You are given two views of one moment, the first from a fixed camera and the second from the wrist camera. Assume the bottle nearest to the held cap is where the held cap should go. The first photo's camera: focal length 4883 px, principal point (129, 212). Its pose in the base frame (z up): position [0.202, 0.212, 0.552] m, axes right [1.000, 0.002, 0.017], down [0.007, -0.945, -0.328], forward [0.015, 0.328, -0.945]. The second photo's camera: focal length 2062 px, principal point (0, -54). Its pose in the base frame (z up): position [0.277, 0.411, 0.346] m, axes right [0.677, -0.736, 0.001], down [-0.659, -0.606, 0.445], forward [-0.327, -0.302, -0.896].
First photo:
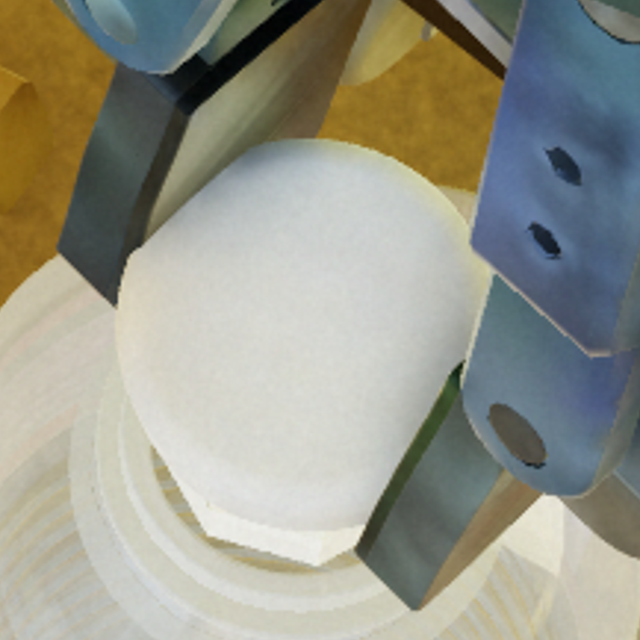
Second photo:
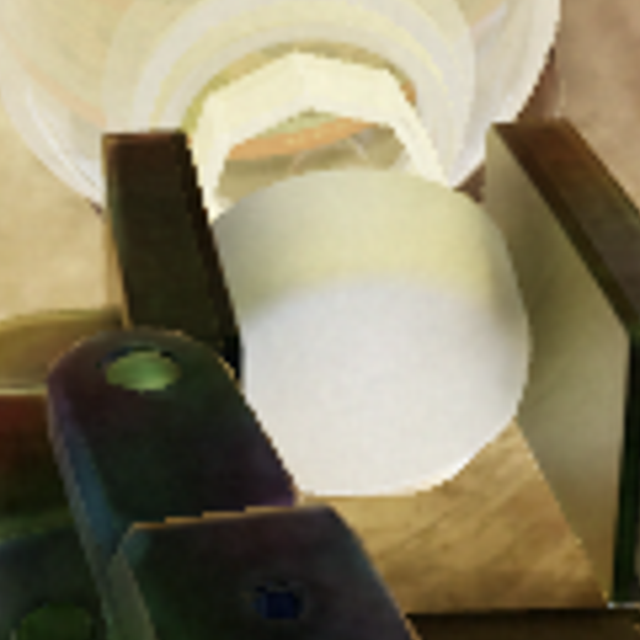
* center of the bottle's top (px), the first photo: (303, 397)
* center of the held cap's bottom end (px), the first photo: (313, 344)
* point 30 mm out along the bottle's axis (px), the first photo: (324, 273)
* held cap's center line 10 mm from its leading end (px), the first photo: (304, 321)
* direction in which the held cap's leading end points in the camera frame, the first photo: [0.10, 0.19, 0.98]
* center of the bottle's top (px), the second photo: (317, 204)
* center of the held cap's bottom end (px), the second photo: (339, 291)
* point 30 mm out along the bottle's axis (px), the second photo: (373, 427)
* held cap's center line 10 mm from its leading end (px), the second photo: (358, 384)
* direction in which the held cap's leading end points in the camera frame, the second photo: [-0.02, -0.60, 0.80]
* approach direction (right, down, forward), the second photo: [0.00, -0.44, 0.90]
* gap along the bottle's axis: 13.0 mm
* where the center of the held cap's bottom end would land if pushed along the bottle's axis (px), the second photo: (317, 203)
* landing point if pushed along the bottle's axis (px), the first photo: (304, 395)
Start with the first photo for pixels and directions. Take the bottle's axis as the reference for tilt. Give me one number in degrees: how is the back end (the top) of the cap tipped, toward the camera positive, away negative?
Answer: +9°
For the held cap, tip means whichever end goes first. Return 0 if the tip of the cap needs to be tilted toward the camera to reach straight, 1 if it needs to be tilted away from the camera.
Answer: 0
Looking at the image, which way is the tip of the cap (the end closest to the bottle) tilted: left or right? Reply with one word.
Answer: right
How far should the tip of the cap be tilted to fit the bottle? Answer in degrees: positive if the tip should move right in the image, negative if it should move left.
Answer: -5°
